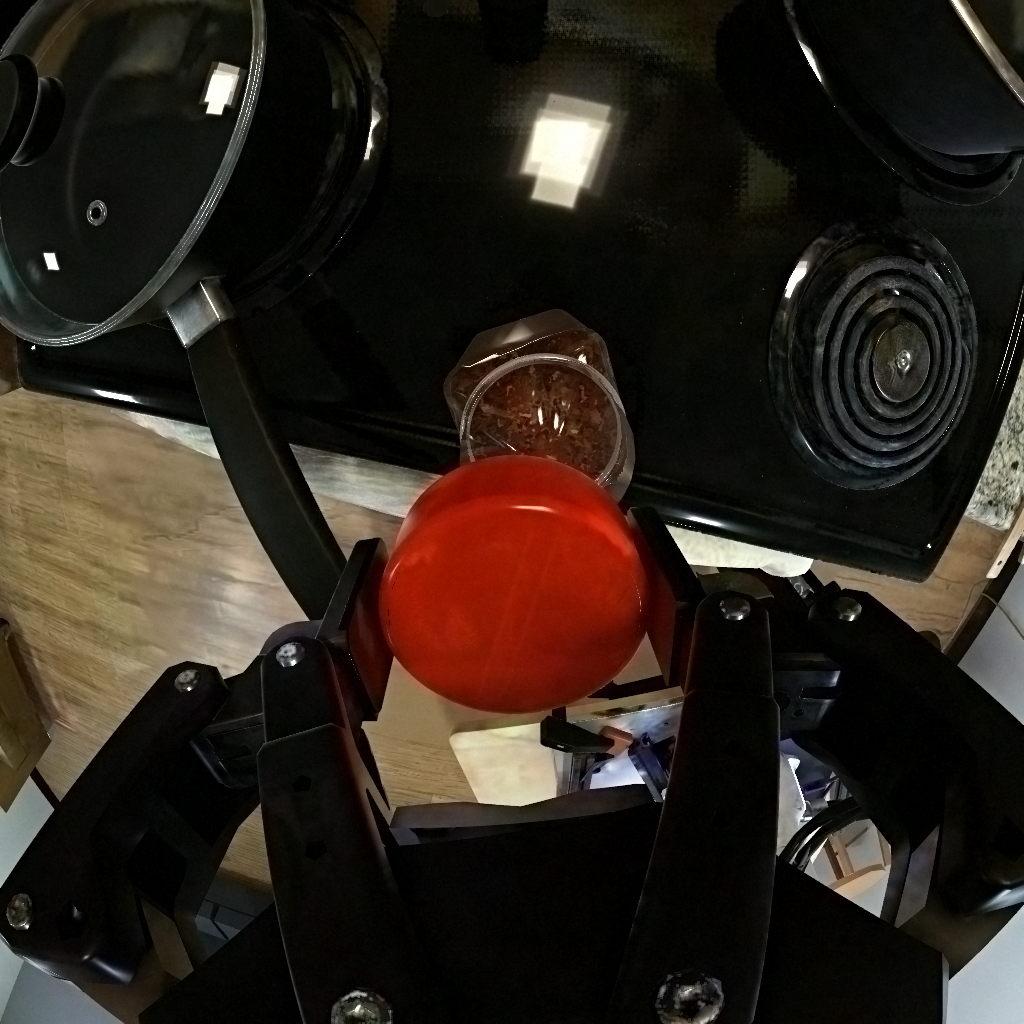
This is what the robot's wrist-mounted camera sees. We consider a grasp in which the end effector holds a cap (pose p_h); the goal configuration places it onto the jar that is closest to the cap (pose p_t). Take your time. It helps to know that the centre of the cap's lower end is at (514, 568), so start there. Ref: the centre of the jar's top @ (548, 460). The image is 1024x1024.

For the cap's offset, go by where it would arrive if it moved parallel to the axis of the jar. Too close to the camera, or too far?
Too far.
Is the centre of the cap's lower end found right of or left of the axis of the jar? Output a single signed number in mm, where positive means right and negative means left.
-10
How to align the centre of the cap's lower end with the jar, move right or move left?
Right
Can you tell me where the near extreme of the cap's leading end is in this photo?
(503, 453)
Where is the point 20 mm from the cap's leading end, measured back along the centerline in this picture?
(513, 621)
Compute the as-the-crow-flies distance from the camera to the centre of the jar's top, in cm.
14.5 cm
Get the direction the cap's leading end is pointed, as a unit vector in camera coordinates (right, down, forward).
[0.01, -0.44, 0.90]
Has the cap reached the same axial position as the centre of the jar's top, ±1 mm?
No
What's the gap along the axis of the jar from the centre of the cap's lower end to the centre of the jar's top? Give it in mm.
35 mm
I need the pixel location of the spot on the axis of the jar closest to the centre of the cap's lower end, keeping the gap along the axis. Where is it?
(557, 516)
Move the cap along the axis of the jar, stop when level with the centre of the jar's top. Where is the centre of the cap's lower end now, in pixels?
(514, 503)
